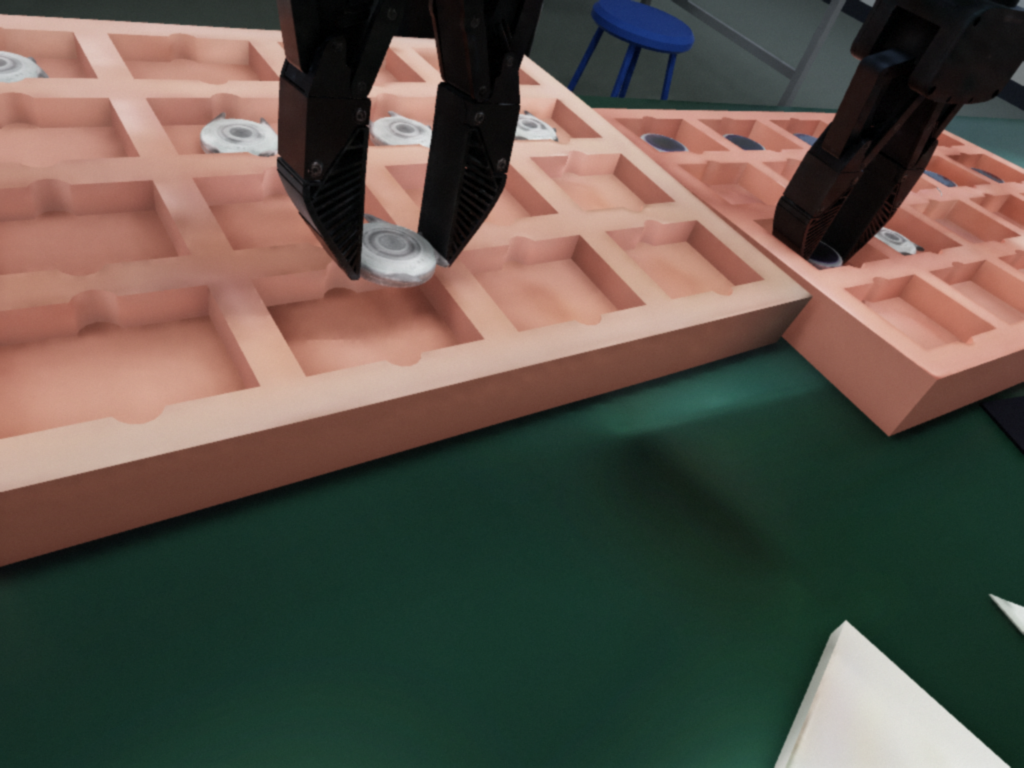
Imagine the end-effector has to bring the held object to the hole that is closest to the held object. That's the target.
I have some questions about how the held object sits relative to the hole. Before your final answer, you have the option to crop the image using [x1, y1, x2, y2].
[150, 70, 620, 540]
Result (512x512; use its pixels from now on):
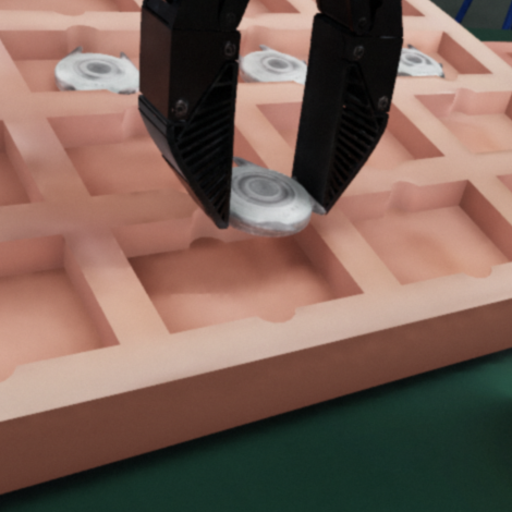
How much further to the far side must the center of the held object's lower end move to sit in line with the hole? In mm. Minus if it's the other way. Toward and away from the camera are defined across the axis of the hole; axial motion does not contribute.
-24.0
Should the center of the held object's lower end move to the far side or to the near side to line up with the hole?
Near side
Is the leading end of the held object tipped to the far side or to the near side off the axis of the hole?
Near side
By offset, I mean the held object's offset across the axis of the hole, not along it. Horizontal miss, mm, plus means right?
4.7 mm
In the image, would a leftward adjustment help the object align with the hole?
Yes
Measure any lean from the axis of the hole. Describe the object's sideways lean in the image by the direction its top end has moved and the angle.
Right, 2°
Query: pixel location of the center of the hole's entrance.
(239, 262)
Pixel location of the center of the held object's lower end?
(259, 209)
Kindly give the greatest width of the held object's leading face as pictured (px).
103 px
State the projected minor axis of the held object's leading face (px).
55 px
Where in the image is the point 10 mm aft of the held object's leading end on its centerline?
(263, 188)
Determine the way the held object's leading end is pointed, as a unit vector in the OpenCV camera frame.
[-0.28, 0.72, 0.63]
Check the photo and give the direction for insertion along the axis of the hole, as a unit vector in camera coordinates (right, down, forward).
[-0.25, 0.70, 0.67]
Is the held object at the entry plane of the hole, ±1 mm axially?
No
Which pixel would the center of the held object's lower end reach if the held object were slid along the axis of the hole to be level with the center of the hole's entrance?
(256, 228)
